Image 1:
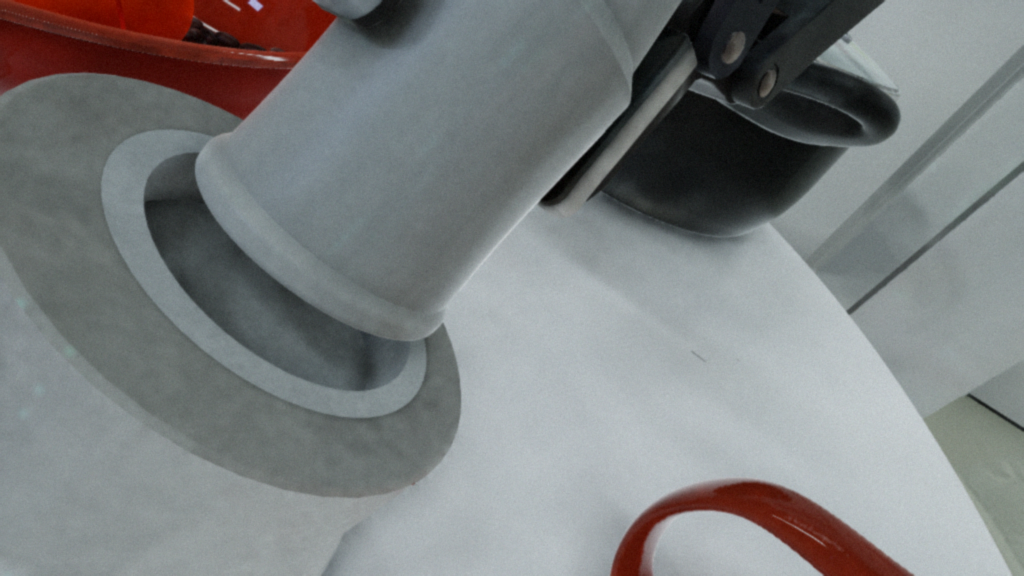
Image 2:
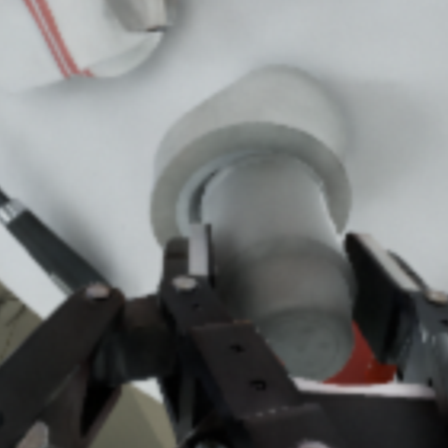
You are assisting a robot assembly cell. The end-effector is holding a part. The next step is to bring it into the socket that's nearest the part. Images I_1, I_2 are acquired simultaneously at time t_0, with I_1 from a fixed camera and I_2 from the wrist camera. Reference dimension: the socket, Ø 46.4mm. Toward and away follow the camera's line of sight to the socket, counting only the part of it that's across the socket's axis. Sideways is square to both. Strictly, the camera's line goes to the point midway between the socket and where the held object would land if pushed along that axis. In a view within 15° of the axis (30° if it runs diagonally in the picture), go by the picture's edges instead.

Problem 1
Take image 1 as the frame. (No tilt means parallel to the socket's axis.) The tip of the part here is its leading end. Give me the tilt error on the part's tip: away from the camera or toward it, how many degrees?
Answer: Toward the camera, 4°
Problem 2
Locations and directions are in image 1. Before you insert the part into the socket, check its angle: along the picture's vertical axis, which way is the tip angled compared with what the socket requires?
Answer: Down
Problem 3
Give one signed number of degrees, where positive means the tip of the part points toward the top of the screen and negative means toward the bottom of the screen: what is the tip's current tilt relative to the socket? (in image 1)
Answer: -6
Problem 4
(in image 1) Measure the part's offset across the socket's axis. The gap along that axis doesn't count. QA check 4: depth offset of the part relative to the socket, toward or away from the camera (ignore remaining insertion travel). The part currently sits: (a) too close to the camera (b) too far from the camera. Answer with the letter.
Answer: b
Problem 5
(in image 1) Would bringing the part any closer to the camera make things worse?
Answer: No
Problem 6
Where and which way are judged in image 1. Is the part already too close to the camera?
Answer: No
